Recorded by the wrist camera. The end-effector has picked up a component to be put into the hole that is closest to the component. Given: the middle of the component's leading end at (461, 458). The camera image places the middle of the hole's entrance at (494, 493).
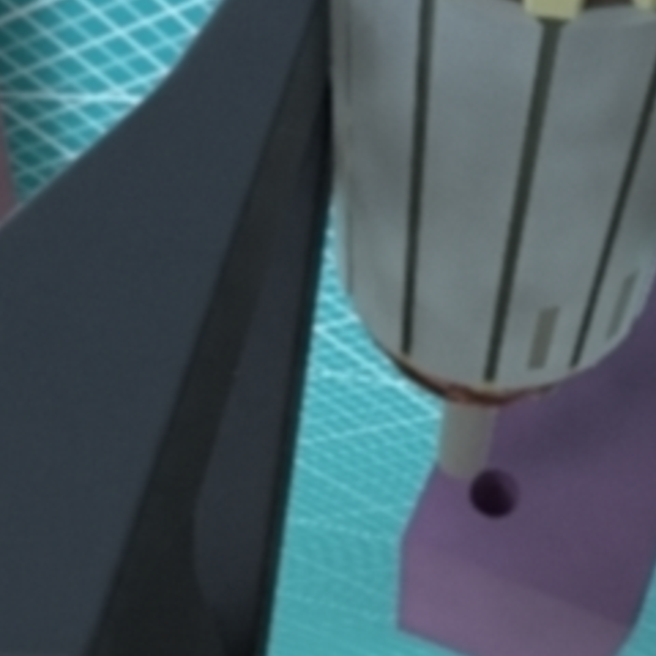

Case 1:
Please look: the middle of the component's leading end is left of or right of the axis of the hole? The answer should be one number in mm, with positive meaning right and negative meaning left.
-5.3
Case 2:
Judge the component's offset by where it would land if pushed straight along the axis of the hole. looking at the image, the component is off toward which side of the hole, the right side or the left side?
the left side
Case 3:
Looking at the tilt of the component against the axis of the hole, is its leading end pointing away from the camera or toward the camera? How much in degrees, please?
toward, 4°
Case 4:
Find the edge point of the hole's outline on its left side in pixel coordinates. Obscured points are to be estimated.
(468, 488)
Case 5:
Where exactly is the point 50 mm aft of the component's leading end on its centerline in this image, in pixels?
(495, 242)
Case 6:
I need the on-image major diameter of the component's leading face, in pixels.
51 px
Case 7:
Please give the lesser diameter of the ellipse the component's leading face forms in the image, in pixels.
45 px
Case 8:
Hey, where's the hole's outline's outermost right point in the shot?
(520, 498)
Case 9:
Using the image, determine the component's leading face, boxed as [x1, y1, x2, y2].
[436, 436, 486, 481]
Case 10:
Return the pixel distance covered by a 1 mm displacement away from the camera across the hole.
6.8
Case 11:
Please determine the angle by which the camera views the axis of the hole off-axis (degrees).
21°
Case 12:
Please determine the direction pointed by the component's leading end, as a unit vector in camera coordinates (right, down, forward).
[-0.10, 0.47, 0.87]
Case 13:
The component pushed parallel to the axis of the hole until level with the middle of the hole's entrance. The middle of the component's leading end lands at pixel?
(456, 490)
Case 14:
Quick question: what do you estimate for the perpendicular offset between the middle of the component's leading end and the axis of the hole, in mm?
5.3 mm
